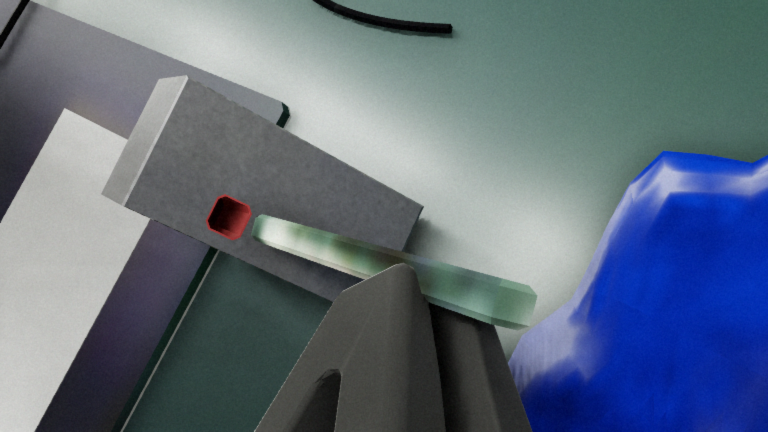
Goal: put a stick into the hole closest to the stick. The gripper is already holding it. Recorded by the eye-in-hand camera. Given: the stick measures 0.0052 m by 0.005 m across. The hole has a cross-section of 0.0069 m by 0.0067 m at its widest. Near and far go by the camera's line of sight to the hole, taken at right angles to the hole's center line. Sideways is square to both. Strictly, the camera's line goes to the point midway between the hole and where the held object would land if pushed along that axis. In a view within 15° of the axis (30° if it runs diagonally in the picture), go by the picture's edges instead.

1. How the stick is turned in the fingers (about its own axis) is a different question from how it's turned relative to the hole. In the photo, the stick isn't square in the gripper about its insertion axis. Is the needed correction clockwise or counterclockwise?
Clockwise

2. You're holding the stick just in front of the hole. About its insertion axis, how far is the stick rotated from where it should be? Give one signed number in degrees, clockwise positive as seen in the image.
-11°

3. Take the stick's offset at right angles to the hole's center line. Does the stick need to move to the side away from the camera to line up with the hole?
No

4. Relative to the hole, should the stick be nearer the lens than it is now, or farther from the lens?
Nearer
